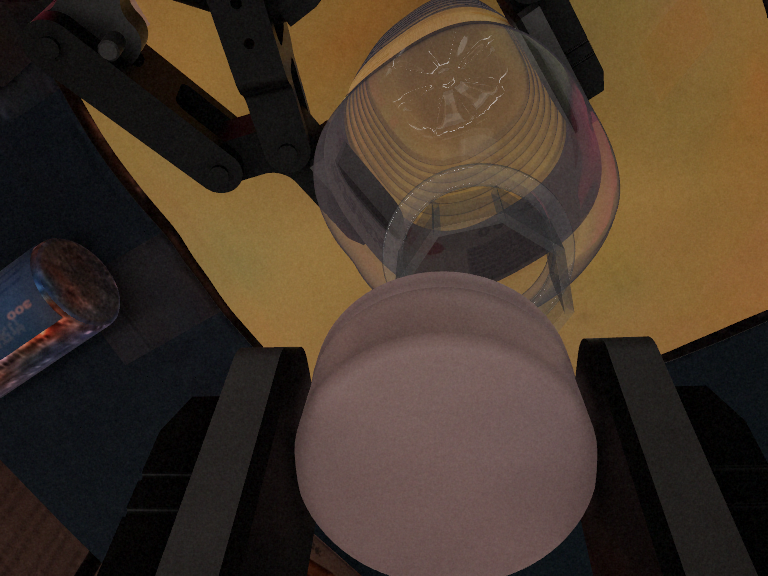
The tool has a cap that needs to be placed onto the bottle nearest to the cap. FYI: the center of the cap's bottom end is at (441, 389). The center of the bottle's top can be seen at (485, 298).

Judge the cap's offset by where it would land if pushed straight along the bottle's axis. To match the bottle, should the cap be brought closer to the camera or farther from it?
Closer
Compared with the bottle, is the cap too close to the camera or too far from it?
Too far
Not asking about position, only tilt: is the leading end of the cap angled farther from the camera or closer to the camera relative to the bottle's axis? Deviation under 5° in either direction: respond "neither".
neither
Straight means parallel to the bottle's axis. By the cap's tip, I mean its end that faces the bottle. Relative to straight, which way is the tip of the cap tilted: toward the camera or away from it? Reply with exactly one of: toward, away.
away
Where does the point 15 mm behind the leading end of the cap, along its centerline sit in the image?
(443, 464)
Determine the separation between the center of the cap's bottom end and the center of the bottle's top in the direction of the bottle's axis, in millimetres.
18.5 mm
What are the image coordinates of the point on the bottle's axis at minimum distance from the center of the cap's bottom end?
(495, 364)
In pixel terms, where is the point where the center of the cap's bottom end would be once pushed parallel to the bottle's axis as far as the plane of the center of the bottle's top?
(439, 320)
